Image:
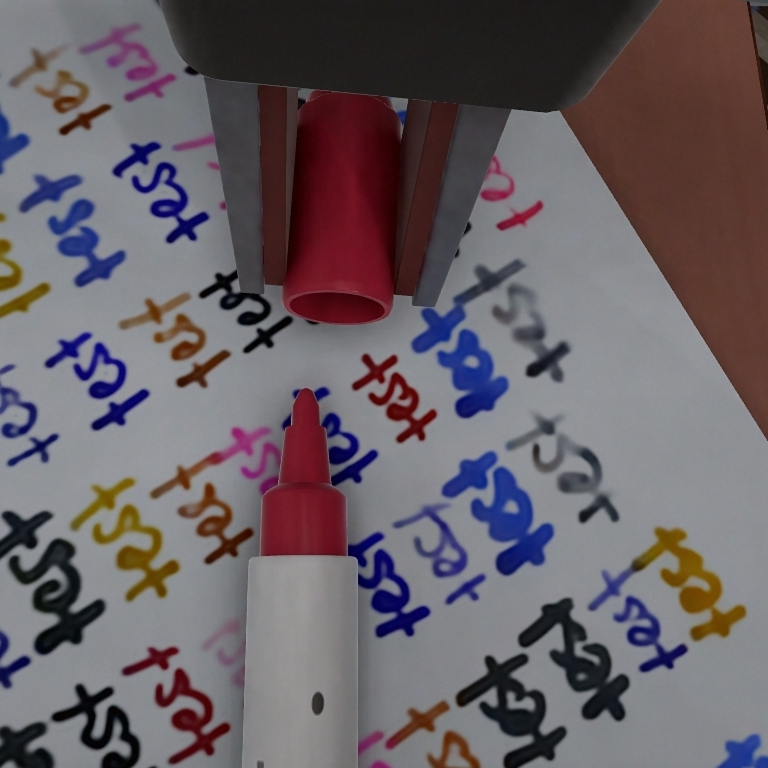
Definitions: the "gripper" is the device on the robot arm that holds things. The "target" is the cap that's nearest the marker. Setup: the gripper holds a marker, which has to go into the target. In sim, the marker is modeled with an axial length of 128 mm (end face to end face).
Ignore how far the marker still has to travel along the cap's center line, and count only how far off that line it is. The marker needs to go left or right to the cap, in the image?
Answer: Right
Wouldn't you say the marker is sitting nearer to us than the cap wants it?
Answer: No
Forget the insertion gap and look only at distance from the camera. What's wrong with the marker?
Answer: Too far from the camera.
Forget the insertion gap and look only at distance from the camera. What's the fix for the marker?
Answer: Move it toward the camera.
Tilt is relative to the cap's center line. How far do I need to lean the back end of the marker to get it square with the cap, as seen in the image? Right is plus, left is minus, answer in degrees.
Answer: -3°
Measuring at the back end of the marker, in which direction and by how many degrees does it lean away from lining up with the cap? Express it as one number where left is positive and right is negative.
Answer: -3°
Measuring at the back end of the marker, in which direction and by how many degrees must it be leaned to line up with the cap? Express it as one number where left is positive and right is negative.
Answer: +3°
